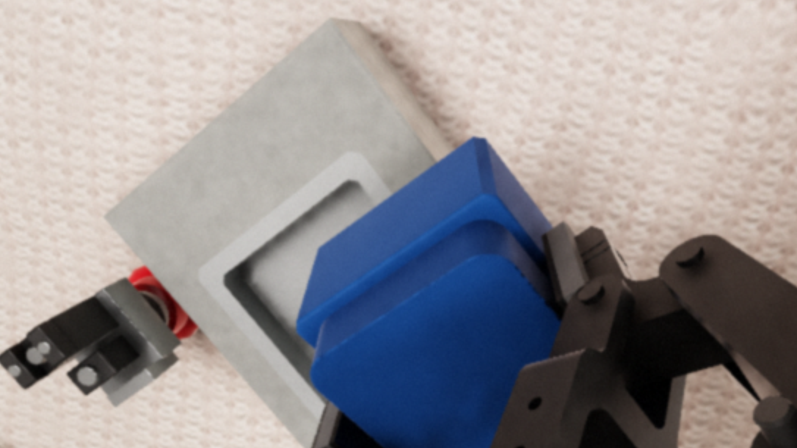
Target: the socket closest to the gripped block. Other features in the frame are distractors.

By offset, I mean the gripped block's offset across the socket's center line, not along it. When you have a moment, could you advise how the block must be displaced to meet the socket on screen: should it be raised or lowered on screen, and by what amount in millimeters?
Lowered, 20 mm
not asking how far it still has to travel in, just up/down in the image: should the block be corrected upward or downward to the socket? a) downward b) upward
a
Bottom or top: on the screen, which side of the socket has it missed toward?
top
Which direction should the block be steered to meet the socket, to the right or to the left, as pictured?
It should be steered to the left.
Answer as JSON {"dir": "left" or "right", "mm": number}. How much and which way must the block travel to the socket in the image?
{"dir": "left", "mm": 41}
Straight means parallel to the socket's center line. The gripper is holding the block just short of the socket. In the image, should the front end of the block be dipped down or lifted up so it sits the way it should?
down
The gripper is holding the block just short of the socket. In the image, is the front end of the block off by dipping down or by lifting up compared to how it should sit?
up
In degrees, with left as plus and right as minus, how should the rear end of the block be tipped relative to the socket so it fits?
+10°
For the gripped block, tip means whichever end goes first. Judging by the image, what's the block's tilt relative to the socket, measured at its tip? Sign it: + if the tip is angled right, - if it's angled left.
-10°
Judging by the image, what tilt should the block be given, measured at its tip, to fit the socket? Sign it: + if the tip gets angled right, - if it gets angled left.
10°
